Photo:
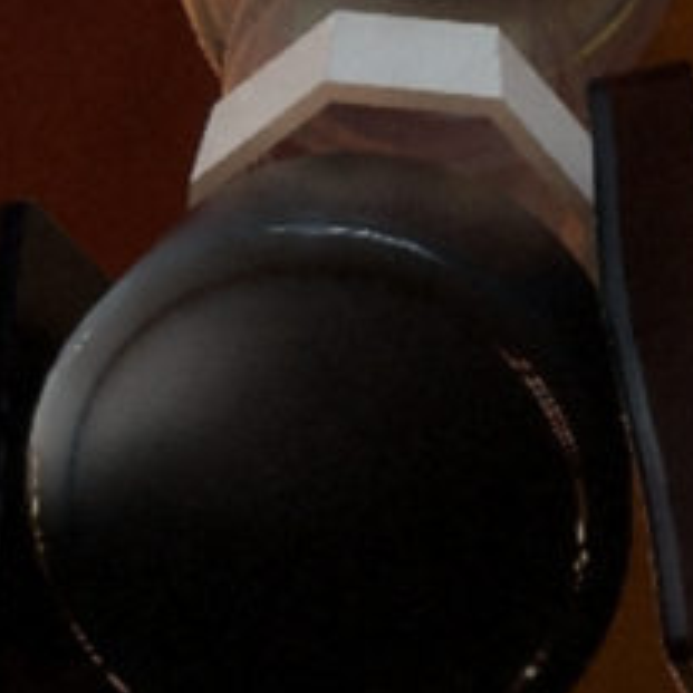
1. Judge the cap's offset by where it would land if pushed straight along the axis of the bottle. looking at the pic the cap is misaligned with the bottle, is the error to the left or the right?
to the left
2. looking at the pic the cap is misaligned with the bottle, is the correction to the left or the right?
to the right
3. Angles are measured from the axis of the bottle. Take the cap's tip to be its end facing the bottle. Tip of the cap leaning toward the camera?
No
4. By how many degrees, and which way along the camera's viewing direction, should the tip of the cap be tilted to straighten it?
9° toward the camera
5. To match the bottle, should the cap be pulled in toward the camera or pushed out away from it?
Pulled in
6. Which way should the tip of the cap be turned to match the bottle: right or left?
Left
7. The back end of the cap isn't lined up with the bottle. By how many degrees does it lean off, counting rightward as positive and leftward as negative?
-7°
